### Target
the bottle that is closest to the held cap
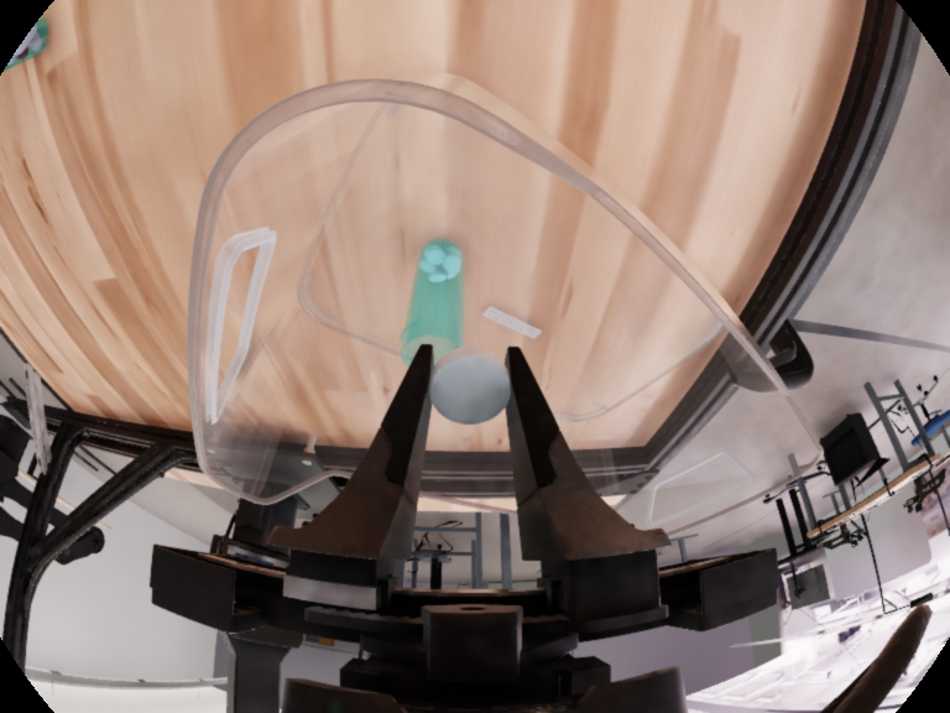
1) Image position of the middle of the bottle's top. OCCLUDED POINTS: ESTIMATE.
(432, 356)
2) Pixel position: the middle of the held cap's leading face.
(469, 381)
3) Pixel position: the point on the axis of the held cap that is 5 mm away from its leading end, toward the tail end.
(469, 389)
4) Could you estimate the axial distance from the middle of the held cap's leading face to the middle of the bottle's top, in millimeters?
11.1
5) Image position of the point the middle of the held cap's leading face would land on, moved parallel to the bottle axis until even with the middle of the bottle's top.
(469, 356)
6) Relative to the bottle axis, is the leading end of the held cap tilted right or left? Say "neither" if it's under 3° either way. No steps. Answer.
neither
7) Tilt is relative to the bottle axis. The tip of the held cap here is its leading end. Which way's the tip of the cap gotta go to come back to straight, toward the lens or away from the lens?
Toward
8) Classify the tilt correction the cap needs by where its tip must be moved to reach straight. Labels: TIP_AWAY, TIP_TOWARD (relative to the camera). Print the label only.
TIP_TOWARD
